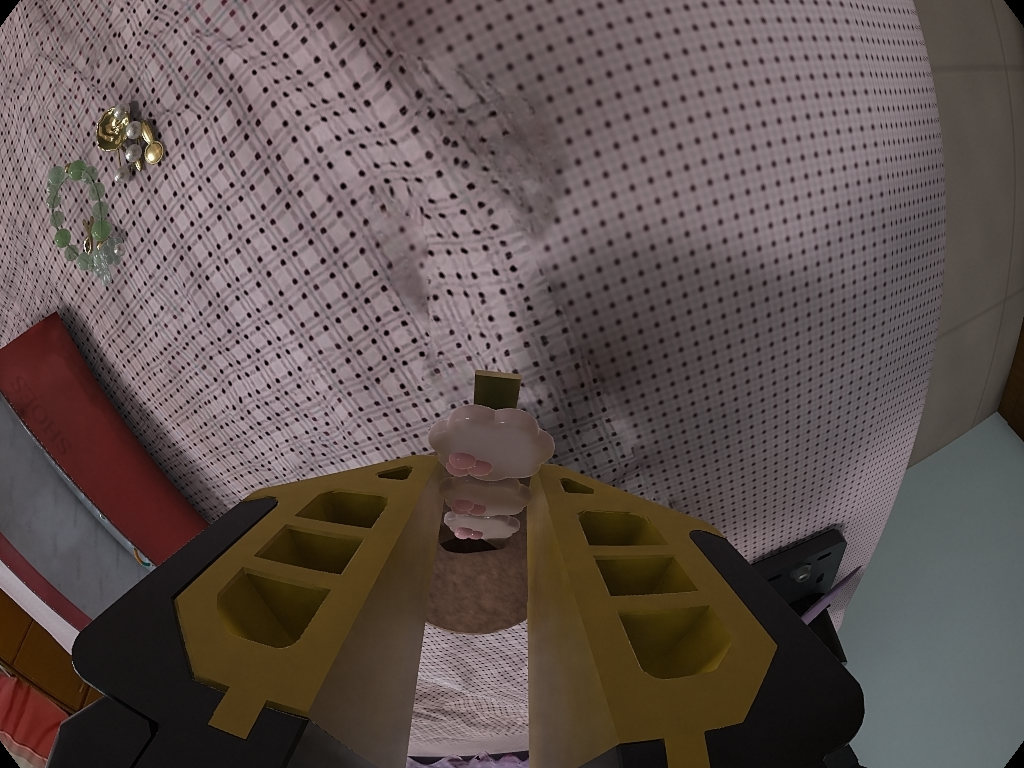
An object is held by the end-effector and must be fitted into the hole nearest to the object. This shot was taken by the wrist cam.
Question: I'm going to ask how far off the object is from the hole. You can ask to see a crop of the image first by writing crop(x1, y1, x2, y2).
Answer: crop(420, 390, 590, 560)
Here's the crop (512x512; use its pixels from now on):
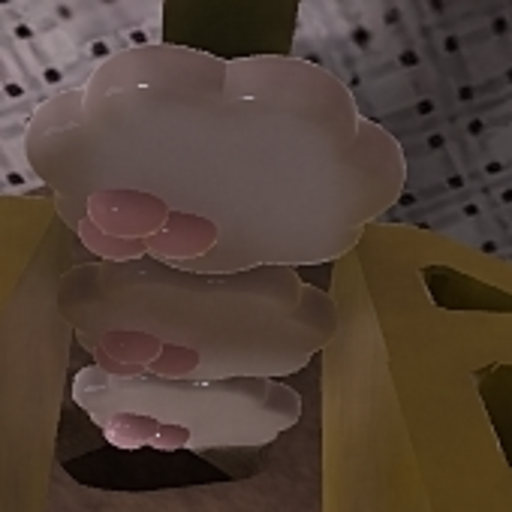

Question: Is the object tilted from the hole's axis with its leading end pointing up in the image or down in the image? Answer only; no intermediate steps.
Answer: Down

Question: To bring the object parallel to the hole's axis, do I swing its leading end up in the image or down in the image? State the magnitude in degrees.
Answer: 5° up

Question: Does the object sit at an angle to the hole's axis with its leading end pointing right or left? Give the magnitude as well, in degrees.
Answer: 1° right

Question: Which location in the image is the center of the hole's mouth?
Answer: (157, 440)

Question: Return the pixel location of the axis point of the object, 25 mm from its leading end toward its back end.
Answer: (193, 352)

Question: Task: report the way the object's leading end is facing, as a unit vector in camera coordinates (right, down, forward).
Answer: [-0.10, 0.57, 0.82]

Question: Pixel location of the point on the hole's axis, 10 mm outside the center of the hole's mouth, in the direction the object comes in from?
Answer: (160, 421)

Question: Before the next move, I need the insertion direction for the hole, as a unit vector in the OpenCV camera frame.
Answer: [-0.12, 0.50, 0.86]

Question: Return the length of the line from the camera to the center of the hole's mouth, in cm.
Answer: 12.5 cm

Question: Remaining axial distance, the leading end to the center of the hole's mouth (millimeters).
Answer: Can't tell exactly from nearly end-on: roughly 1 to 15 mm. A side view would help.

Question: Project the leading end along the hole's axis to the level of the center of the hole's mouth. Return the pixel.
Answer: (181, 441)
